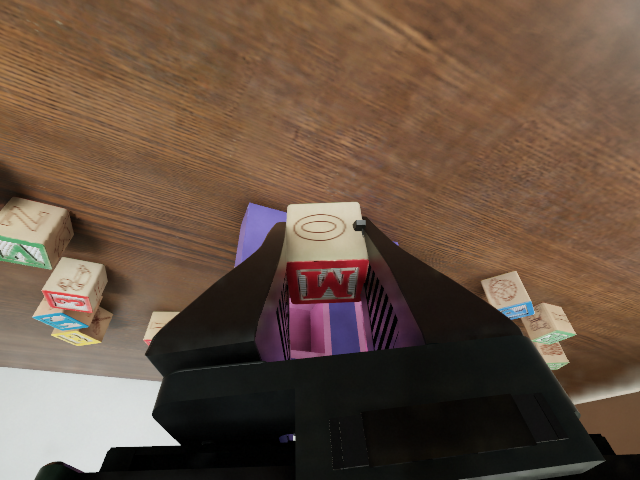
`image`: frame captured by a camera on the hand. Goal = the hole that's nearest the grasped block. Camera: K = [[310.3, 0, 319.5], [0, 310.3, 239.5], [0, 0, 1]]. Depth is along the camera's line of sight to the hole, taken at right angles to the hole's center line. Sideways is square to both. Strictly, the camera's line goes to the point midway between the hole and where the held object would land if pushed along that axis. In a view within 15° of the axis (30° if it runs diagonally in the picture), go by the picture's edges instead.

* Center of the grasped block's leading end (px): [325, 274]
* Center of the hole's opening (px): [295, 319]
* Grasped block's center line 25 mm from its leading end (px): [325, 237]
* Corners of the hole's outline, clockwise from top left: [268, 288], [322, 297], [325, 353], [264, 346]
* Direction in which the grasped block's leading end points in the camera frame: [0.02, 0.65, 0.76]
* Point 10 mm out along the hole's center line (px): [302, 311]
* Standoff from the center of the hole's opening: 37.5 mm
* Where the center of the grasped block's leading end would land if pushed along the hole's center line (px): [296, 309]

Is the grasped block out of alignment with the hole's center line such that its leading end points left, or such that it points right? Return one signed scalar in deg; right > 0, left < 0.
+21

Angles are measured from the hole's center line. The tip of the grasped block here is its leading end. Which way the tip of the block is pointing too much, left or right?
It points too much to the right.

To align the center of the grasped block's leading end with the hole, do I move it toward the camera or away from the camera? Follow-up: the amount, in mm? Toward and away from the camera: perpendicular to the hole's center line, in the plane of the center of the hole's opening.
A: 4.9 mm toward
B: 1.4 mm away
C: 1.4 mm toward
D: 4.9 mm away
A
